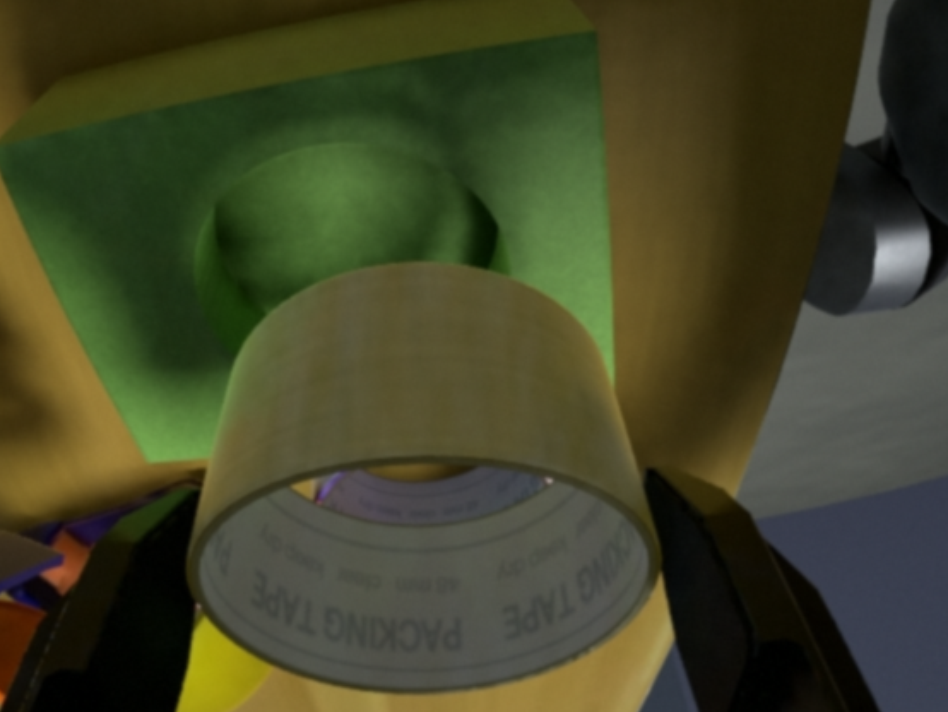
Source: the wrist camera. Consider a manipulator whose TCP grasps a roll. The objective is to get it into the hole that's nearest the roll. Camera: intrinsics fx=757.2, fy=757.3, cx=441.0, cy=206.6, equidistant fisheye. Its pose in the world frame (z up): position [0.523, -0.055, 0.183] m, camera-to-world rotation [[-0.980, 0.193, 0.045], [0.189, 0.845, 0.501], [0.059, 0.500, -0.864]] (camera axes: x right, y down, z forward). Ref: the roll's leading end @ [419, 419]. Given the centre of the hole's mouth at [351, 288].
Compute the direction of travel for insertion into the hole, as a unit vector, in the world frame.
[0.00, 0.00, -1.00]
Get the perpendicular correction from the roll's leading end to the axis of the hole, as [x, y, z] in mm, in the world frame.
[15.3, -4.3, 0.0]
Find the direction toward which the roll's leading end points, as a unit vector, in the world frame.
[-0.02, 0.01, -1.00]
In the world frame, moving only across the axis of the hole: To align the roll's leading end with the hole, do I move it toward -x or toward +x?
+x
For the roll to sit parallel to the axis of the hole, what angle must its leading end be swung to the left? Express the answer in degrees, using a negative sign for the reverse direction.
1.1
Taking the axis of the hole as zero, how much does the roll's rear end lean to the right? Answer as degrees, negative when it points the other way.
-1.1
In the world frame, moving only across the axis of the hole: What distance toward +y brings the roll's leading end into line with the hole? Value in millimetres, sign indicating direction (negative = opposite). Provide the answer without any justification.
-4.3
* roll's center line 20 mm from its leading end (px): [421, 493]
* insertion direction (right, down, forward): [-0.06, -0.50, 0.86]
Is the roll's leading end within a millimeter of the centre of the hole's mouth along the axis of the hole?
no
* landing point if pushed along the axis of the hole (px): [413, 290]
